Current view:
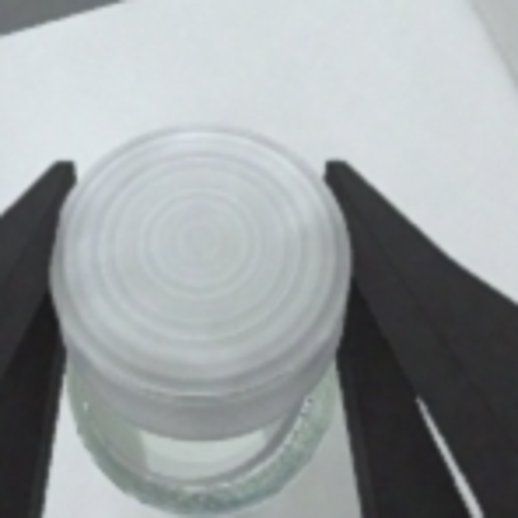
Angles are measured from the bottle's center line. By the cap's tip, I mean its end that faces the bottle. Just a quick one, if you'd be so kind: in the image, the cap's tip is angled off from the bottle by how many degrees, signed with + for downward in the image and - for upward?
+21.3°
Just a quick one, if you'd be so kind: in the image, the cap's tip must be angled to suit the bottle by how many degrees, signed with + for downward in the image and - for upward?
-21.3°
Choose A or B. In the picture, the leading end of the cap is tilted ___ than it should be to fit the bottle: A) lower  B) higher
A
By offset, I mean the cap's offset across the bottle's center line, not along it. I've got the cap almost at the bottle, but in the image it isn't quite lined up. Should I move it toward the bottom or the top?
bottom
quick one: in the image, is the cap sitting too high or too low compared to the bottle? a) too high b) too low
a
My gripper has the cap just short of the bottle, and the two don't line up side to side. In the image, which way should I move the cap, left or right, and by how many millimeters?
Left, 2.7 mm
